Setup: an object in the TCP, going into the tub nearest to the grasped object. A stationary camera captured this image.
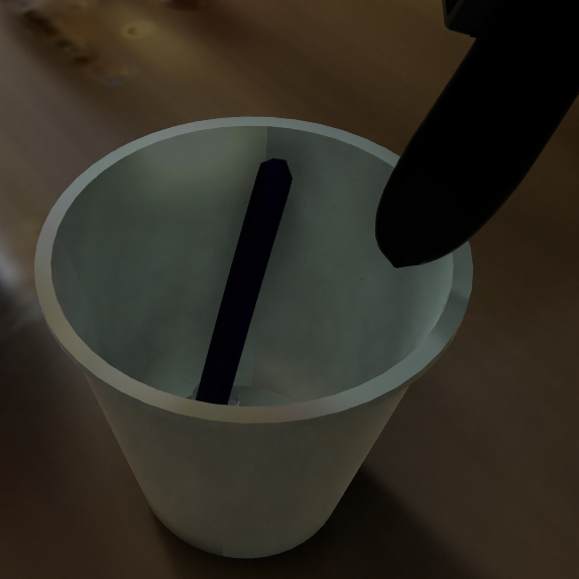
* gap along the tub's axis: 3 mm
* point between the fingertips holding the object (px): [560, 8]
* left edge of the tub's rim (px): [57, 229]
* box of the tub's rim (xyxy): [50, 126, 452, 405]
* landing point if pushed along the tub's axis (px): [397, 266]
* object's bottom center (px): [399, 255]
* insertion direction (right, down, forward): [0.13, 0.67, 0.73]
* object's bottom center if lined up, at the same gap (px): [244, 234]
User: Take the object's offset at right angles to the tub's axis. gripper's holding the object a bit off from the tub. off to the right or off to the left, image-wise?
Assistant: to the right
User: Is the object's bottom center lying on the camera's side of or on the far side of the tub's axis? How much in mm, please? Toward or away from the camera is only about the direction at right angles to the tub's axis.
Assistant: 2 mm to the camera's side
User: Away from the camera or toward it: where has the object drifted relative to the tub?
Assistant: Toward it
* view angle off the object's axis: 40 degrees
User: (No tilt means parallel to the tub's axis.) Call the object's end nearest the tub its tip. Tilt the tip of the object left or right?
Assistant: Right
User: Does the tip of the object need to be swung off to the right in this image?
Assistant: Yes.
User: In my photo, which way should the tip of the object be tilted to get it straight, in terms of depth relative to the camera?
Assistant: Toward the camera
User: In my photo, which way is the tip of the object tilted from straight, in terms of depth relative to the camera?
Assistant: Away from the camera
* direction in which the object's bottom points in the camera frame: [-0.04, 0.51, 0.86]
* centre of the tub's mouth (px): [243, 246]
